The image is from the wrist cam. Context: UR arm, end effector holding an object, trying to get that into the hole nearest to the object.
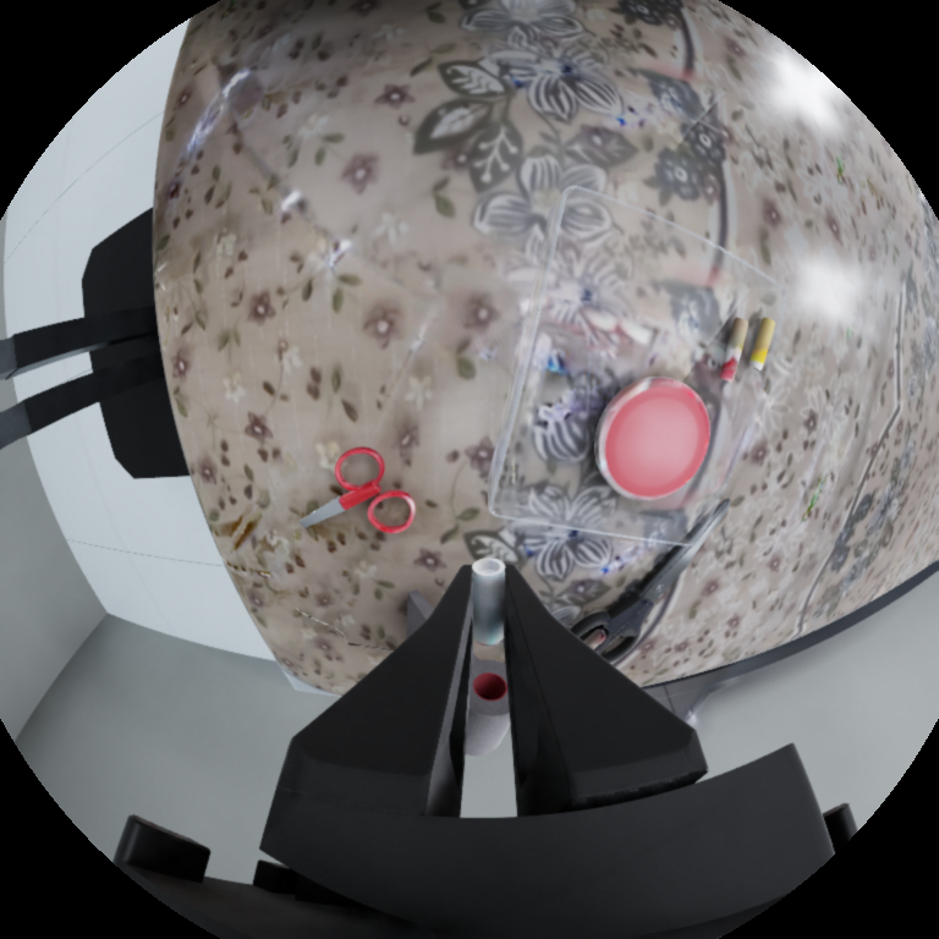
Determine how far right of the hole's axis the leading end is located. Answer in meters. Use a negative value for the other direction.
-0.0059

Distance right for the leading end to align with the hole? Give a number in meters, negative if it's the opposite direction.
0.0059

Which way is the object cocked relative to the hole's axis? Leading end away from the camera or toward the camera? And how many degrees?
toward, 2.6 degrees

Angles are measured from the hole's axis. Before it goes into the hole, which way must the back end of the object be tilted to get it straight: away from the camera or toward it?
The back end must be tilted 2.6° toward the camera.

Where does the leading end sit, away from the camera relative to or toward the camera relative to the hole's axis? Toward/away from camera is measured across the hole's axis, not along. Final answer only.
away

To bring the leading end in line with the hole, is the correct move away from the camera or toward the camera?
toward

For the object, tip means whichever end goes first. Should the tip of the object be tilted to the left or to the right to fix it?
The tip should be tilted to the left.

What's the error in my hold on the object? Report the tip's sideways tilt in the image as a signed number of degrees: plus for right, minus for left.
10.1°
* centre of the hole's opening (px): (490, 686)
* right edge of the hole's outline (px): (505, 690)
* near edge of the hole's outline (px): (486, 699)
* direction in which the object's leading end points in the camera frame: [0.02, 0.94, 0.33]
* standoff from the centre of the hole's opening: 0.0237 m
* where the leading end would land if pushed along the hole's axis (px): (477, 674)
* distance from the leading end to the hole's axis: 0.0070 m
